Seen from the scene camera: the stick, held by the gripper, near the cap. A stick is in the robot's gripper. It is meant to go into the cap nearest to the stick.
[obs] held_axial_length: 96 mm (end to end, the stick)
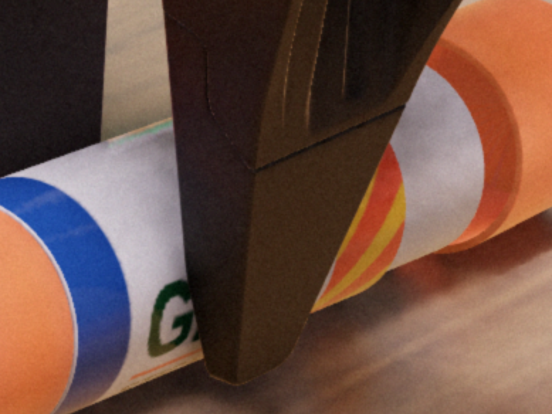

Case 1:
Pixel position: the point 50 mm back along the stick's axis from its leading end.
[142, 254]
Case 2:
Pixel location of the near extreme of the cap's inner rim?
[505, 107]
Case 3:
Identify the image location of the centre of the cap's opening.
[424, 144]
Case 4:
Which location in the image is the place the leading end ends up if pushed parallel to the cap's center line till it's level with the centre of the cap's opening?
[421, 145]
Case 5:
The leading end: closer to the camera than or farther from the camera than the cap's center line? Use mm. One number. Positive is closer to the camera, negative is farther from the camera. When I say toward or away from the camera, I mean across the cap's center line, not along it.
-0.4
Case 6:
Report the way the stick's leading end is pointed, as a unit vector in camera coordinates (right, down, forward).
[0.56, -0.27, 0.78]
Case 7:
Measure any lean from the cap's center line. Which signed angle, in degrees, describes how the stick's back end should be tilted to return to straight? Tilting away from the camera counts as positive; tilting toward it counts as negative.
-4°
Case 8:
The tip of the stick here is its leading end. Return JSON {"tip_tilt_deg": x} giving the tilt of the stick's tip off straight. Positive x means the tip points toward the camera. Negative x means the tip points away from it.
{"tip_tilt_deg": 4}
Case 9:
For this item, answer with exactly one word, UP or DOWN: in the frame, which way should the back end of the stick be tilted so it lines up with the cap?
DOWN
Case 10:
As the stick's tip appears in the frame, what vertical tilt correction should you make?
Tip tilted up
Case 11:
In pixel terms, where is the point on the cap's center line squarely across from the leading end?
[404, 153]
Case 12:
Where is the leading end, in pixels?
[401, 154]
